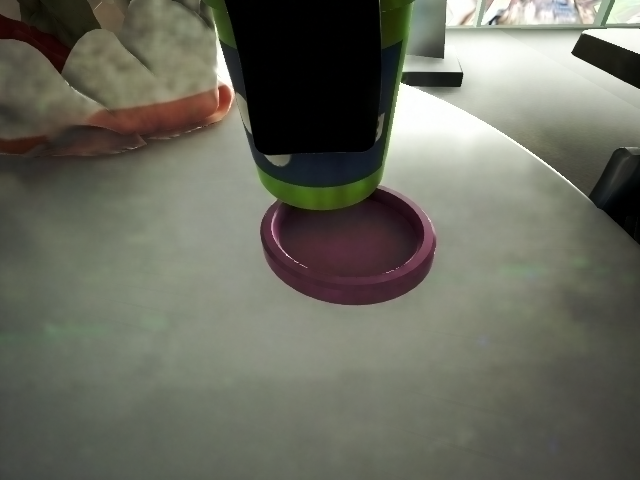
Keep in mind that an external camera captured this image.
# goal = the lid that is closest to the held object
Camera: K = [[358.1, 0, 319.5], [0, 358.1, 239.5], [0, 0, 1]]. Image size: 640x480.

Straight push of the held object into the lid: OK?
Not yet. Swing the held object's top 6° further from the camera, pivoting on its leading end. Move the held object 7.7 mm to the right and 12.3 mm nearer to the camera. Then guide it straight in.
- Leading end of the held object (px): (320, 170)
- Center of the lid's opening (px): (346, 222)
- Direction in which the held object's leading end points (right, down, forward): [0.03, 0.71, 0.70]
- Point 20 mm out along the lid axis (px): (349, 155)
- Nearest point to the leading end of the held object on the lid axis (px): (347, 192)
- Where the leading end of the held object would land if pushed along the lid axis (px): (320, 198)
